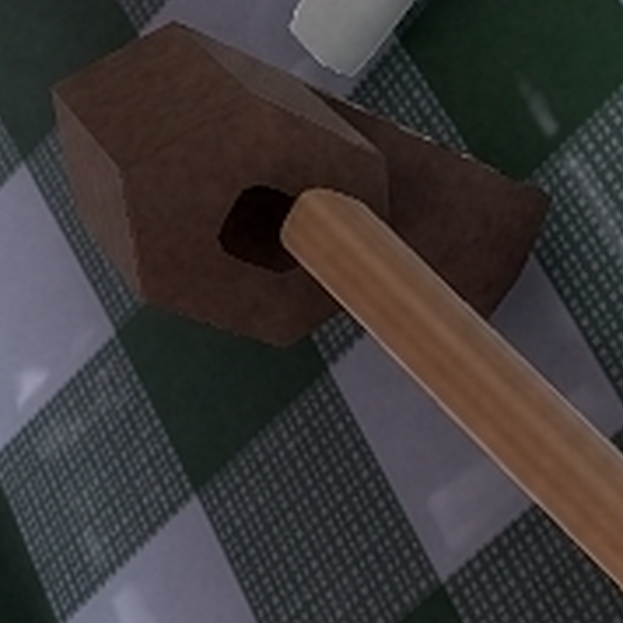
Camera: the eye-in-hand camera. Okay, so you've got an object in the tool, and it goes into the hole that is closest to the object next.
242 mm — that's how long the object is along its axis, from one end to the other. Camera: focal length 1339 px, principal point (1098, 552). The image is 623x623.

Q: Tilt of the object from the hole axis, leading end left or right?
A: Left

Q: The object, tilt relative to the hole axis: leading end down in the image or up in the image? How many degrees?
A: 15° up

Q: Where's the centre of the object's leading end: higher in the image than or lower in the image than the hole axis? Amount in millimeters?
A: 1.5 mm higher
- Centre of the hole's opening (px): (270, 229)
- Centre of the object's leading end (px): (316, 217)
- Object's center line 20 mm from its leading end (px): (460, 359)
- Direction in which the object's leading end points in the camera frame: [-0.73, -0.63, 0.28]
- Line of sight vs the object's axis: 44°
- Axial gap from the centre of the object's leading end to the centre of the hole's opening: 3.7 mm
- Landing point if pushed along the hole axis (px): (300, 200)
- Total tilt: 16°
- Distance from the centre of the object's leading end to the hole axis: 3.4 mm
